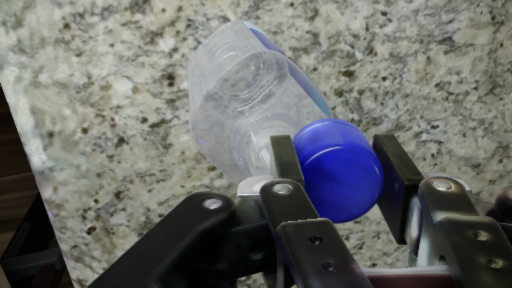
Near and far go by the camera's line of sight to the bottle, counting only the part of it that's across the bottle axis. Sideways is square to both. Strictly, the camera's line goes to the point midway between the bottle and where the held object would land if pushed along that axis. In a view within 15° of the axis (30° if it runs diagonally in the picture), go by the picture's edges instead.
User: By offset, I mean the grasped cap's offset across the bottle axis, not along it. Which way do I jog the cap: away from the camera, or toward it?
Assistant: away
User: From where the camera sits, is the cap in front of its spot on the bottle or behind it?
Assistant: in front
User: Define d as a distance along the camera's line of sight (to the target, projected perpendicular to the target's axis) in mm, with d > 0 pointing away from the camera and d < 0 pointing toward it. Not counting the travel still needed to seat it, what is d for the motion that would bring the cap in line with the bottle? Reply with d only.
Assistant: 1
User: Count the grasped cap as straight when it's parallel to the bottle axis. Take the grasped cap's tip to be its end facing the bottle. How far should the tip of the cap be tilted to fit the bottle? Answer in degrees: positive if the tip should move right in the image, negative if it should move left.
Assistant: -5.8°
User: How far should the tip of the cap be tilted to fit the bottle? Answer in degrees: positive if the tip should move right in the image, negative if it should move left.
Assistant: -5.8°
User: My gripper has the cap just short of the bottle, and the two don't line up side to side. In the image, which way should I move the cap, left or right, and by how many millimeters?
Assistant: Left, 16 mm
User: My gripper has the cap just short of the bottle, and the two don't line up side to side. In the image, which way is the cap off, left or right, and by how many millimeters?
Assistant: Right, 16 mm
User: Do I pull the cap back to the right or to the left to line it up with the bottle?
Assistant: left
